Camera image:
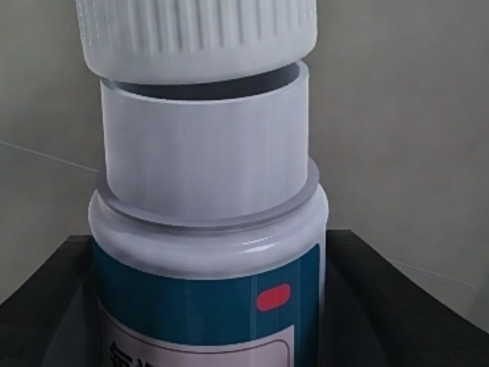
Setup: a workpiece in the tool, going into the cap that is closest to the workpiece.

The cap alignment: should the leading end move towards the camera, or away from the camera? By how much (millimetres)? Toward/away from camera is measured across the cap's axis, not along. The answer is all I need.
away, 5.1 mm
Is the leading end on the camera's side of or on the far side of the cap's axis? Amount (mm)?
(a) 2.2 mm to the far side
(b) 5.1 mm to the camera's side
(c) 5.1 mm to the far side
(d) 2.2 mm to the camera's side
b
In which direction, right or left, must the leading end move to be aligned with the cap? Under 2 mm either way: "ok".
ok
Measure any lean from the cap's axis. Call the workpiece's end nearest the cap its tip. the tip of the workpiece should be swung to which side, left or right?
left
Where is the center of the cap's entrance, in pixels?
(200, 48)
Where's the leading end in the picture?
(204, 69)
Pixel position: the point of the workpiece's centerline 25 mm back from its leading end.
(208, 220)
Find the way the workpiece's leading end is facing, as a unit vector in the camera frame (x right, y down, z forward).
[-0.03, -0.97, -0.25]
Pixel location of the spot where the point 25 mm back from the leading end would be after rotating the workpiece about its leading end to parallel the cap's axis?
(218, 219)
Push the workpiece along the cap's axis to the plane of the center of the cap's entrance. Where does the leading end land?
(202, 57)
